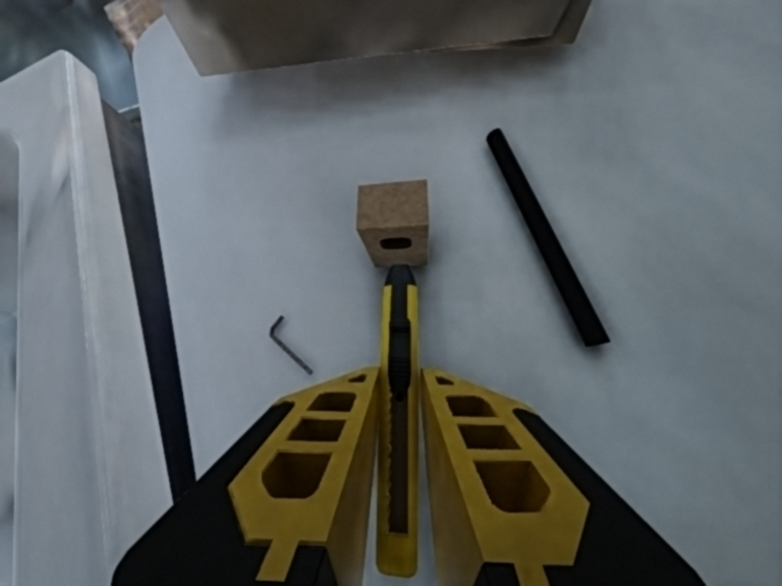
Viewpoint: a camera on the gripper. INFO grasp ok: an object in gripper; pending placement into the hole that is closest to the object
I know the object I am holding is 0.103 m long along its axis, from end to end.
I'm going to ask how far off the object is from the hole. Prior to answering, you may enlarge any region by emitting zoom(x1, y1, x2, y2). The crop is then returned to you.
zoom(290, 180, 490, 380)
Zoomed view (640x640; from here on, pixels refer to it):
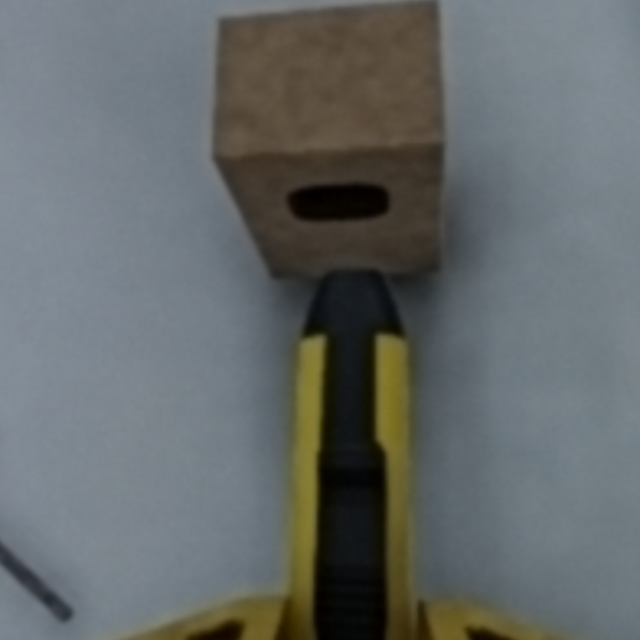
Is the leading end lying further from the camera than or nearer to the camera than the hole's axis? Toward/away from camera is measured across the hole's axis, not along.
Nearer
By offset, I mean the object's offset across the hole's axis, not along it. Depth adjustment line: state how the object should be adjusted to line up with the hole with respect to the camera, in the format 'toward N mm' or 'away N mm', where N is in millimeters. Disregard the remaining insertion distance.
away 5.8 mm
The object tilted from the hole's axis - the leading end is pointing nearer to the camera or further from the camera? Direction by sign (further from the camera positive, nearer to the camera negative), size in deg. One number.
3
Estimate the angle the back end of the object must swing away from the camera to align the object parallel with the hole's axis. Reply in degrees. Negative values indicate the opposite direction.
3
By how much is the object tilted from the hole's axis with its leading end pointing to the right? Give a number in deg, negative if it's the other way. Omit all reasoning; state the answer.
1
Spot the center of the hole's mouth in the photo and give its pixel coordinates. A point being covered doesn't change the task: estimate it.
(338, 203)
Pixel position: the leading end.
(354, 279)
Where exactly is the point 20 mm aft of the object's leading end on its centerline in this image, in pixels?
(352, 416)
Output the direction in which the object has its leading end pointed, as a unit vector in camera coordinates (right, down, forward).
[0.02, -0.94, 0.34]
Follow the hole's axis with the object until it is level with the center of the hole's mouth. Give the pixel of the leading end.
(353, 184)
